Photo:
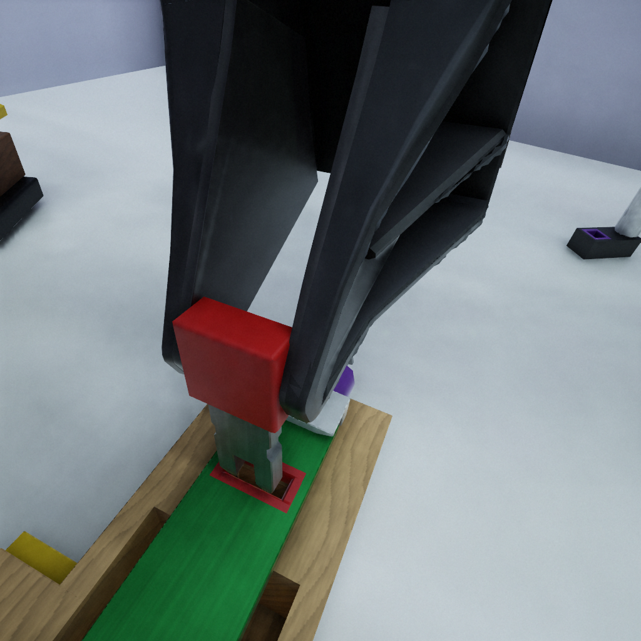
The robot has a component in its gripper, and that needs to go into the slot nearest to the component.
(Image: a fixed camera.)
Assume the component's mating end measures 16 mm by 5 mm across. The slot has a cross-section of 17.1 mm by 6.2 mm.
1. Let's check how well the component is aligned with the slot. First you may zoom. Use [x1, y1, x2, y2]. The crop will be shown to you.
[110, 280, 390, 560]
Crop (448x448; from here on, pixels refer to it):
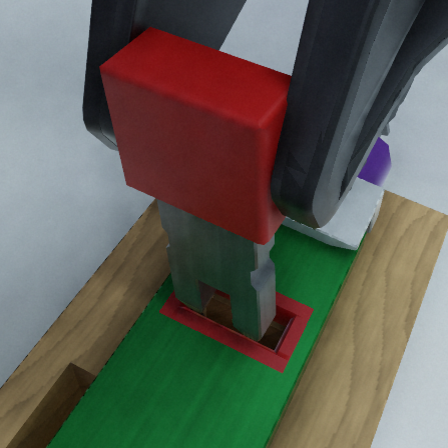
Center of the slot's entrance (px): (237, 310)
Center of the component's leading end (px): (226, 318)
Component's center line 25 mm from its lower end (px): (216, 221)
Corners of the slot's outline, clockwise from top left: (203, 273), (292, 316), (275, 350), (182, 305)
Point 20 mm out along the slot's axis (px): (238, 244)
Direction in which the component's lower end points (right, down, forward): [-0.05, 0.78, 0.62]
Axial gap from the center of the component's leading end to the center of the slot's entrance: 2.6 mm
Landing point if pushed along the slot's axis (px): (226, 325)
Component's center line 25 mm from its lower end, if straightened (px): (225, 230)
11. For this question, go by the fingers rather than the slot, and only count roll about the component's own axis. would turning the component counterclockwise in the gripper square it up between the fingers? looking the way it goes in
yes
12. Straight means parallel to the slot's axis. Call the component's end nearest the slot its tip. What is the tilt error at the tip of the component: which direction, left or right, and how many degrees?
Right, 3°
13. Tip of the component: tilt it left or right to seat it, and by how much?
Left by 3°
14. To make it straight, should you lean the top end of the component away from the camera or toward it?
toward
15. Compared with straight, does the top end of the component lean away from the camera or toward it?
away
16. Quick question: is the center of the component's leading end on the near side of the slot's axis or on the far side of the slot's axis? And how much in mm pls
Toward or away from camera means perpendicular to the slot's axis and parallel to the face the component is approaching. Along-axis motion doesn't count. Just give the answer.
2.6 mm to the near side
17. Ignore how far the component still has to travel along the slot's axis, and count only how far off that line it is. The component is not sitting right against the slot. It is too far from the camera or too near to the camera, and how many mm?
Too near to the camera, by 2.6 mm.
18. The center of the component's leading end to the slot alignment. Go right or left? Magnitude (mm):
1.8 mm right
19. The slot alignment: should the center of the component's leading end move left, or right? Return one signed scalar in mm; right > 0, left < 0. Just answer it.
1.8
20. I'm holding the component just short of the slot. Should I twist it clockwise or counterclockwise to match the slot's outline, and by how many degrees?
Counterclockwise, 3 degrees.
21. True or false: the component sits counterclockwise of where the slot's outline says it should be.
False.
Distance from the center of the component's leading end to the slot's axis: 3.1 mm
